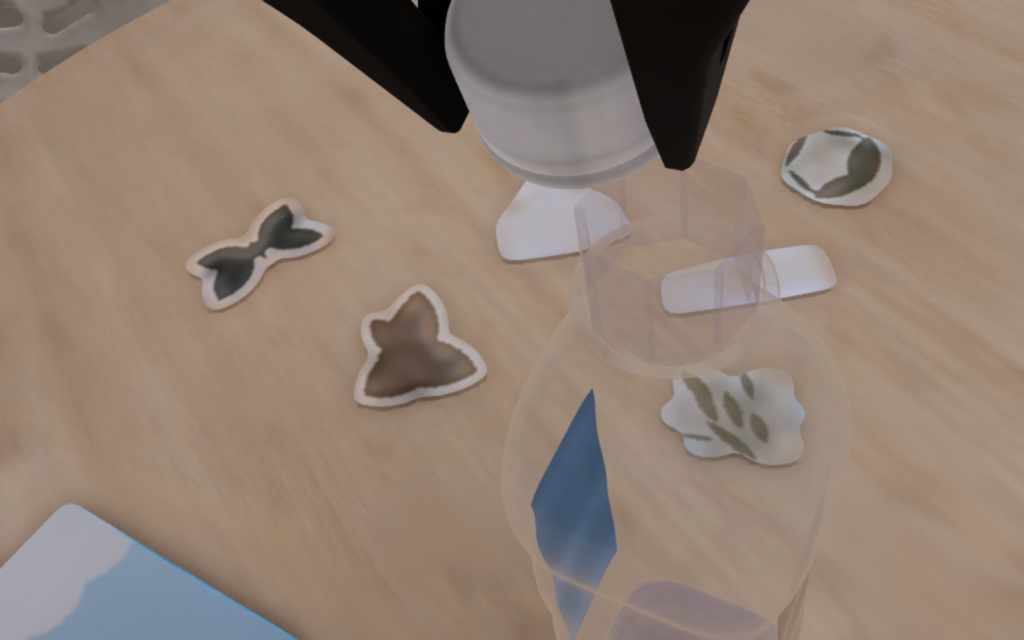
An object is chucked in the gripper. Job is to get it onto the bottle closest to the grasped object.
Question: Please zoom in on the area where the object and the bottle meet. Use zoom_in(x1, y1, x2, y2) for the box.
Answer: zoom_in(240, 0, 710, 470)
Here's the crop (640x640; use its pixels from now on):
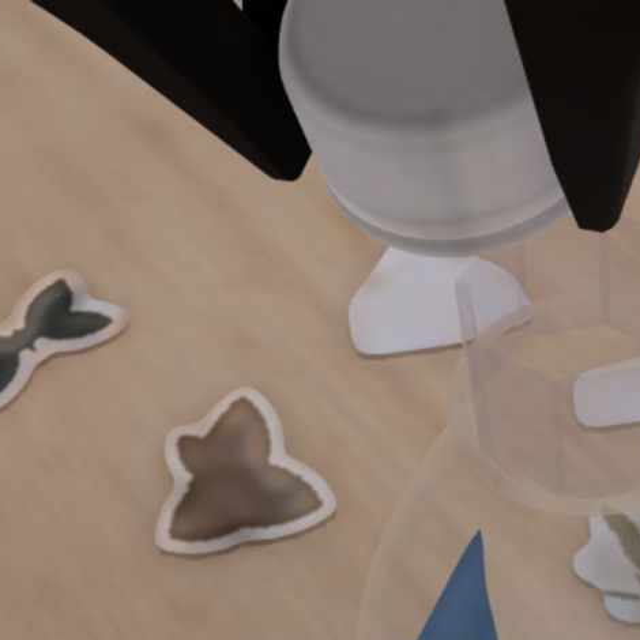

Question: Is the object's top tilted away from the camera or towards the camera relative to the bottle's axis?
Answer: Towards

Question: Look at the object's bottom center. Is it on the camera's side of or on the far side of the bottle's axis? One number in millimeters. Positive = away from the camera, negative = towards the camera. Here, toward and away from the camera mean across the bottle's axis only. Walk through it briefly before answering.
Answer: Bottom at (469, 146), bottle at (580, 294)
Gap along the axis ≈ 6.4 mm
Pushed straight on, it lands at (474, 192)
Its miss has a component of 112.1 px away from the camera
Scale that way ≈ 6.13 px/mm
Offset = 112.1 / 6.13 = 18.3 mm
Answer: +18.3

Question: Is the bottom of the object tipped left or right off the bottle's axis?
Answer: Right
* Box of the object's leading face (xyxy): [332, 38, 612, 264]
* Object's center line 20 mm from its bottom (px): (436, 15)
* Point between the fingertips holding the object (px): (453, 159)
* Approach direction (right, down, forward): [0.15, 0.63, 0.76]
